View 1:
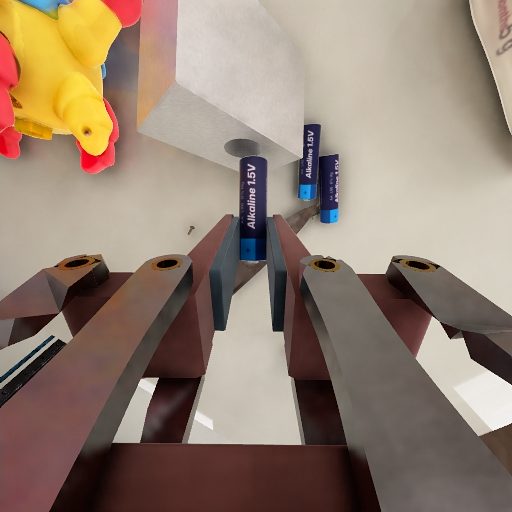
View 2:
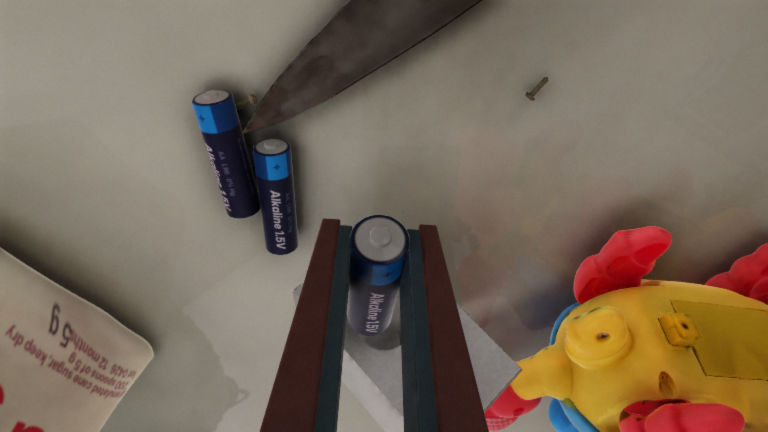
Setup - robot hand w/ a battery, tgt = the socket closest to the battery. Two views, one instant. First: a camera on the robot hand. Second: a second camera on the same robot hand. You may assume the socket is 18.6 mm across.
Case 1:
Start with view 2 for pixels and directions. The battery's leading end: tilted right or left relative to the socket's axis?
Right
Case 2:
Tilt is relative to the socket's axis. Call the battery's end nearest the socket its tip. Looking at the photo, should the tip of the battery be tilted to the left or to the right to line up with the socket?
To the left.
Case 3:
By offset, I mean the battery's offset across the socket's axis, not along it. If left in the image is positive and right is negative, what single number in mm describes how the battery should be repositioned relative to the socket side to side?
-5 mm
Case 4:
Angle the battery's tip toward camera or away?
away
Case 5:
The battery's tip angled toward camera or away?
toward
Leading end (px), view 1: [253, 161]
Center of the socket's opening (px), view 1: [243, 149]
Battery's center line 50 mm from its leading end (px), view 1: [253, 262]
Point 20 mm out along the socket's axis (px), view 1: [242, 189]
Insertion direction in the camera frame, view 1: [0.03, -1.00, 0.02]
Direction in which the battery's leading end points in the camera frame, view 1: [0.00, -1.00, -0.05]
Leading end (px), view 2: [369, 314]
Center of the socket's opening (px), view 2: [383, 321]
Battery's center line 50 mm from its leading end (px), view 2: [380, 236]
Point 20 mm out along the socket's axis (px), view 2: [390, 302]
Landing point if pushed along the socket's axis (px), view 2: [368, 319]
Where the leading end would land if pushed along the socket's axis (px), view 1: [253, 149]
